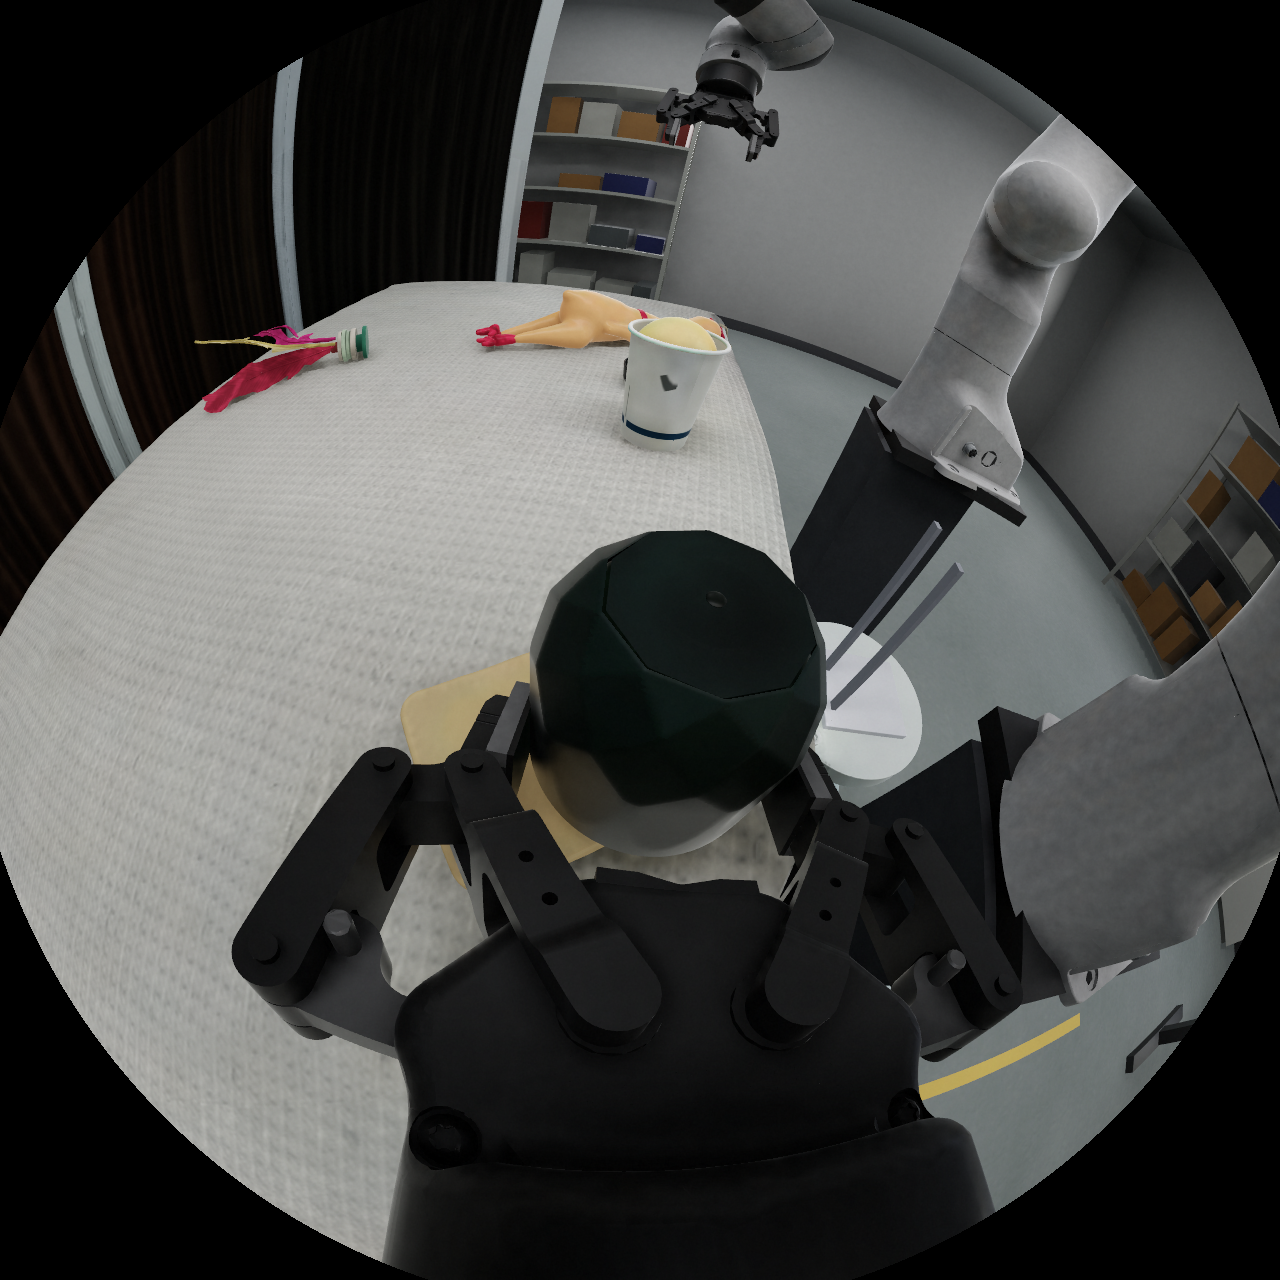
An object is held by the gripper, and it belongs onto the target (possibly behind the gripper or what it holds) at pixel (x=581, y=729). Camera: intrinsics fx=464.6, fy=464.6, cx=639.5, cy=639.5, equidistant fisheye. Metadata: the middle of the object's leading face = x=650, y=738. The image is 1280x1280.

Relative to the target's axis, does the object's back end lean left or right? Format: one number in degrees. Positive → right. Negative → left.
-0.3
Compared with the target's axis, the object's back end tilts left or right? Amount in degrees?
Left, 0.3°
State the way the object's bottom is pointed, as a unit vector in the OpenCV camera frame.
[-0.18, 0.60, 0.78]
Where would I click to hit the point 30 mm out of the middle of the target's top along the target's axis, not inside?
x=588, y=684
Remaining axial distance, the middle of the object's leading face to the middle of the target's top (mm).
9.8 mm
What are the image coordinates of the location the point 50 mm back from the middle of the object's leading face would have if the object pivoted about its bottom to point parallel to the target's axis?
x=693, y=648
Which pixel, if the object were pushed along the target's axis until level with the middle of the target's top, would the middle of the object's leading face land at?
x=644, y=750
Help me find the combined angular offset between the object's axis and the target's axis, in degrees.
0.7°
